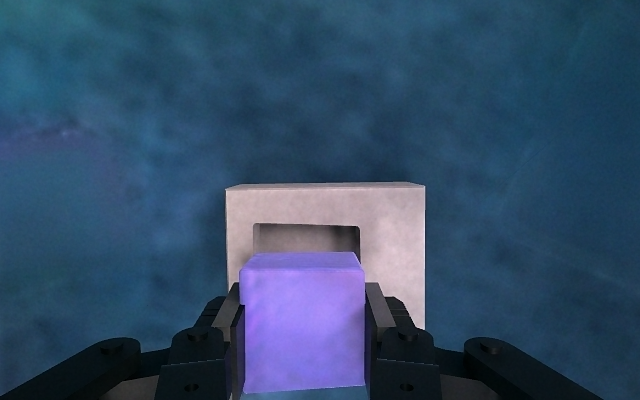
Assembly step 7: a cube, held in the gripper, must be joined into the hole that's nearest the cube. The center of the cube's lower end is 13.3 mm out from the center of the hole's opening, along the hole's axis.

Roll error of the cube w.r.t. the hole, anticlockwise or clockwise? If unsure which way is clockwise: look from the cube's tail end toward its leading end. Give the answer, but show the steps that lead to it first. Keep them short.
Across its leading end, its midline runs from (254, 301) to (357, 296)
Matched to the hole, that would run from (254, 299) to (357, 297)
So it's rolled about 2° anticlockwise
Answer: Anticlockwise
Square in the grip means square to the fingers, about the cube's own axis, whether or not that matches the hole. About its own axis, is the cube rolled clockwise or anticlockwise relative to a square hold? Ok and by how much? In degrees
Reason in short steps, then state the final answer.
Across its leading end, its midline runs from (254, 301) to (357, 296)
Square in the fingers, that would run from (254, 298) to (357, 298)
So it's rolled about 3° anticlockwise
Answer: Anticlockwise, 3 degrees
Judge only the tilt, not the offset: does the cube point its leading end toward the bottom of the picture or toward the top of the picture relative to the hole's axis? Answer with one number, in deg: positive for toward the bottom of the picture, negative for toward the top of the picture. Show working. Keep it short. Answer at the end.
Leading end at (306, 298)
30 mm back along its center line: (304, 325)
If it were straight, that would be at (304, 328)
The difference has a component of 3.1 px toward the top of the picture
At about 3.21 px/mm, that's 3.1 / 3.21 = 1.0 mm
Its tail end leans asin(1.0 / 30) = 2° that way, so its leading end points toward the bottom of the picture
Answer: 2
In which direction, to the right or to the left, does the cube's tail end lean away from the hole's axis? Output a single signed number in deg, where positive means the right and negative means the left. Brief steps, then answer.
Leading end at (306, 298)
30 mm back along its center line: (304, 325)
If it were straight, that would be at (304, 328)
The difference has a component of 0.7 px to the right
At about 3.3 px/mm, that's 0.7 / 3.3 = 0.2 mm
Its tail end leans asin(0.2 / 30) = 0° that way
Answer: 0
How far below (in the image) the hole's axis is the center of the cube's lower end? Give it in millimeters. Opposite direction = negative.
5.6
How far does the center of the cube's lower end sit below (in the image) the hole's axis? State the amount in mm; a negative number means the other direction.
5.6
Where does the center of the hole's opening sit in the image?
(306, 274)
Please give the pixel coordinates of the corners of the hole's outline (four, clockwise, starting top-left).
(250, 223), (360, 221), (361, 325), (253, 327)
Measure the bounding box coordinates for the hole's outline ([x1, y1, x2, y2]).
[250, 221, 361, 327]
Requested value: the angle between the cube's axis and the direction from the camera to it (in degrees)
15 degrees
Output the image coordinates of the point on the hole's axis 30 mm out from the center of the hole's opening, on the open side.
(304, 297)
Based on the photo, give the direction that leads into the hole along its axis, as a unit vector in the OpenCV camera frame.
[-0.01, -0.08, 1.00]
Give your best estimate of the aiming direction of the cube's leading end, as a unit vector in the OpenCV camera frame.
[-0.01, -0.05, 1.00]
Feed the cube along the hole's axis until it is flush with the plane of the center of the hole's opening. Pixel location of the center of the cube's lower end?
(307, 288)
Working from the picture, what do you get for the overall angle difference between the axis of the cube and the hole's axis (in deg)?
2 degrees
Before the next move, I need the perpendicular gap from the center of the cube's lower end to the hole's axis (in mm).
5.6 mm
